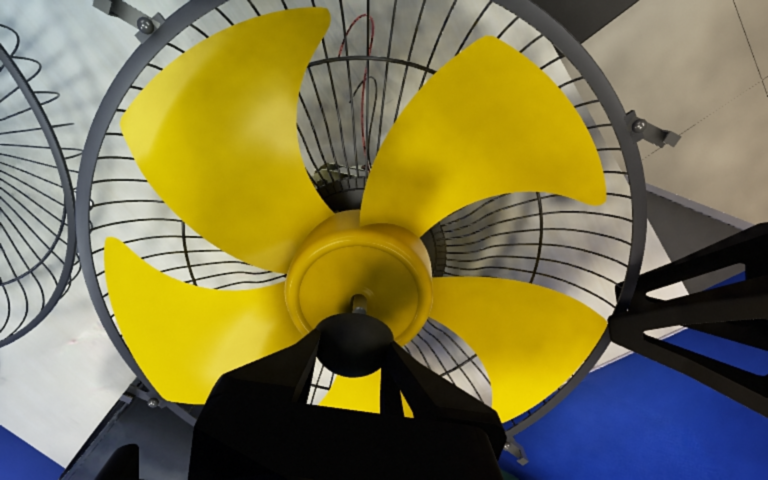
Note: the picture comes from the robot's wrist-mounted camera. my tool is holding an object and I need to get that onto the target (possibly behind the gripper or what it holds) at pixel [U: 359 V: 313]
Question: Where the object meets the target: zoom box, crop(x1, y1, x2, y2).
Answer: crop(270, 250, 410, 390)
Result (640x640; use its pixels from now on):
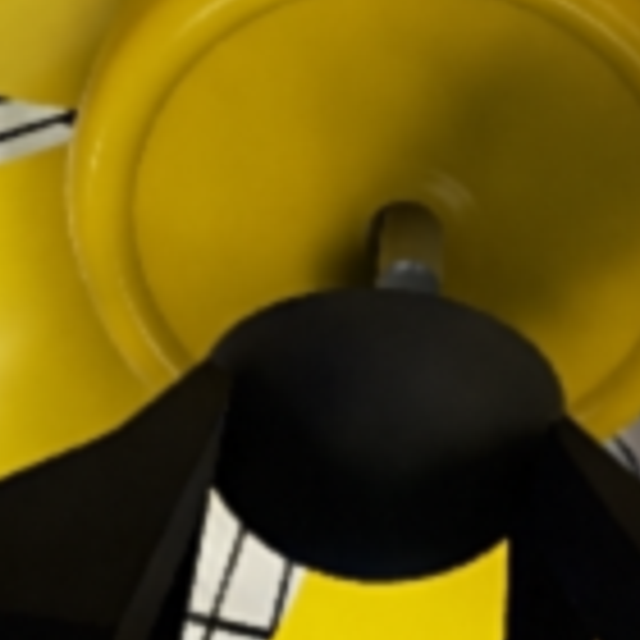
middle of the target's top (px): (408, 291)
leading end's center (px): (382, 406)
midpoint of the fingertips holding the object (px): (375, 439)
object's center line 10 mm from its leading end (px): (373, 493)
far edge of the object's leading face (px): (374, 509)
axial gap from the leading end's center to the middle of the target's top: 12 mm
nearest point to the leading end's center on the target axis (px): (402, 359)
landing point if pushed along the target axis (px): (389, 336)
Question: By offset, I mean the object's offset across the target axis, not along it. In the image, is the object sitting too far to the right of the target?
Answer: No
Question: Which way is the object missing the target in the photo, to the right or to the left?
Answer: It's missing it to the left.
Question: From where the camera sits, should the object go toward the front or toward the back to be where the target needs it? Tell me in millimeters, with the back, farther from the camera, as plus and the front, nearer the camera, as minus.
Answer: -6 mm
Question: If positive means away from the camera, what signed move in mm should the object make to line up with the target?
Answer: -6 mm
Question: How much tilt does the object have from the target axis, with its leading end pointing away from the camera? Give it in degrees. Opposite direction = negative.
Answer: -16.6
